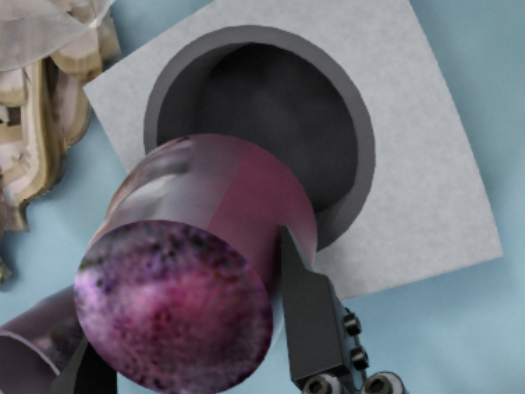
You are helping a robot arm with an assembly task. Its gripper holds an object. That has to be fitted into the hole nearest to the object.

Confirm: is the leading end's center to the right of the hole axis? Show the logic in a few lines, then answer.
Leading end at (212, 236), hole at (250, 150)
Gap along the axis ≈ 15.9 mm
Pushed straight in, it lands at (227, 221)
Its miss has a component of 20.4 px to the left
Scale that way ≈ 2.32 px/mm
Offset = 20.4 / 2.32 = 8.8 mm
=> no
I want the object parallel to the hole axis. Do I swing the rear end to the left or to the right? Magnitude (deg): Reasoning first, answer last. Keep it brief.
Leading end at (212, 236)
50 mm back along its center line: (178, 299)
If it were straight, that would be at (148, 296)
The difference has a component of 29.6 px to the right
At about 2.88 px/mm, that's 29.6 / 2.88 = 10.3 mm
Its rear end leans asin(10.3 / 50) = 12° that way, so its leading end points to the left
=> left, 12°
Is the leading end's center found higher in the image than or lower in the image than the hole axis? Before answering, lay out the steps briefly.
Leading end at (212, 236), hole at (250, 150)
Gap along the axis ≈ 15.9 mm
Pushed straight in, it lands at (227, 221)
Its miss has a component of 75.2 px toward the bottom of the picture
Scale that way ≈ 2.31 px/mm
Offset = 75.2 / 2.31 = 32.6 mm
=> lower
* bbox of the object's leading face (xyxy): [115, 134, 316, 324]
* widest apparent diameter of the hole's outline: 213 px
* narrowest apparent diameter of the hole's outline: 193 px
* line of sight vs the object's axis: 26°
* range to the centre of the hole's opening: 19.8 cm
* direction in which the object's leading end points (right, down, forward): [0.25, -0.42, 0.87]
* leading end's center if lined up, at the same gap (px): (235, 160)
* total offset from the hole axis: 33.8 mm
